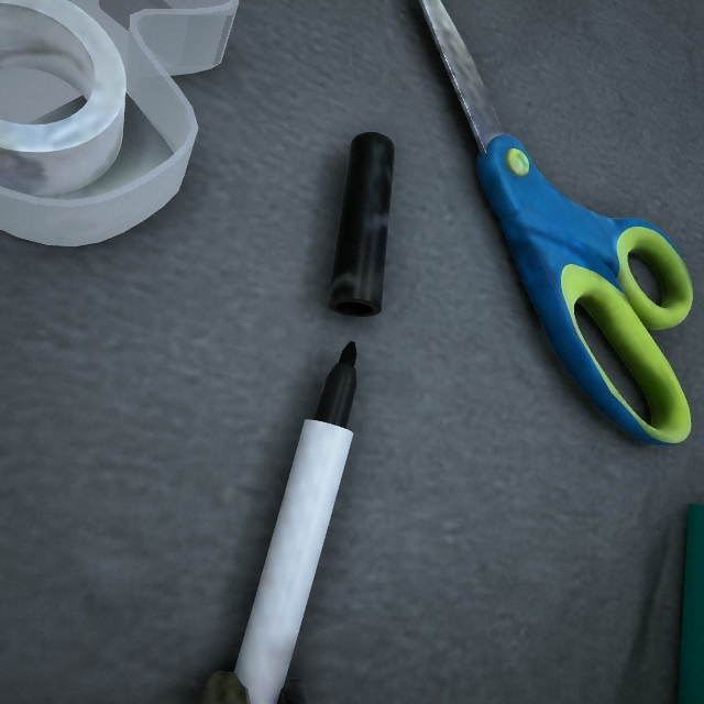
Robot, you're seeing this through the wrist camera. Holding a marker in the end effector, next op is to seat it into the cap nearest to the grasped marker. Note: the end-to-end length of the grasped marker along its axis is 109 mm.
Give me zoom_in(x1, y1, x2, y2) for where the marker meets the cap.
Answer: zoom_in(240, 280, 440, 480)
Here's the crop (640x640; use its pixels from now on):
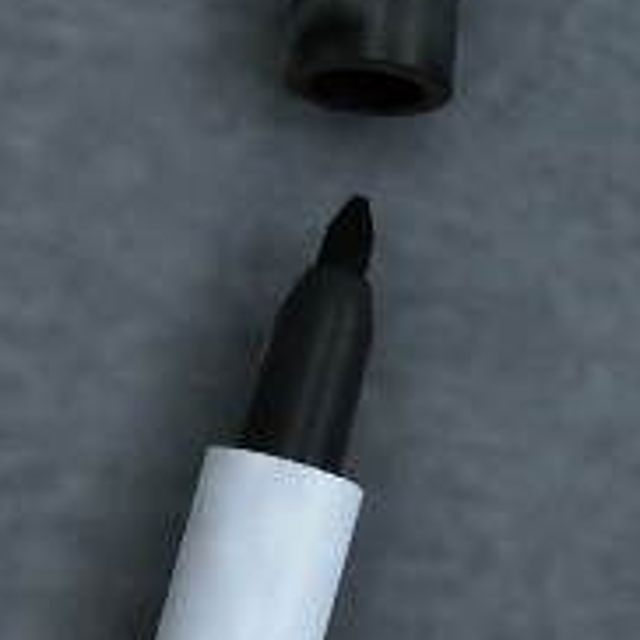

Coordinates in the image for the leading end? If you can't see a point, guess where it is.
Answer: [360, 197]

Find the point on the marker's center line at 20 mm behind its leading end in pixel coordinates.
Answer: [295, 435]

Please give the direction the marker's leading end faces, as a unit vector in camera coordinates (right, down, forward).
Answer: [0.25, -0.92, 0.28]

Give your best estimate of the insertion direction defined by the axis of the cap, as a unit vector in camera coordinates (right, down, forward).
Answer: [0.10, -0.97, 0.23]

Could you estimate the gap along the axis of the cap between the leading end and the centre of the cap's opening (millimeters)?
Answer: 10

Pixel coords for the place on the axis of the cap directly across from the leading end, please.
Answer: [354, 202]

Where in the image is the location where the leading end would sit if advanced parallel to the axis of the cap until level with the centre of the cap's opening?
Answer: [372, 84]

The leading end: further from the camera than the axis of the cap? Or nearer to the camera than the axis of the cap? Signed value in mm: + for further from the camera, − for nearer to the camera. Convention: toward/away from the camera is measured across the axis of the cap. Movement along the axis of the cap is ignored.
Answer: -2

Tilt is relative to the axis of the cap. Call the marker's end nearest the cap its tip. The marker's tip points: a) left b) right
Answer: b

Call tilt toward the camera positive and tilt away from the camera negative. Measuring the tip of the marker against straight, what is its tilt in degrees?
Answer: -3.2°
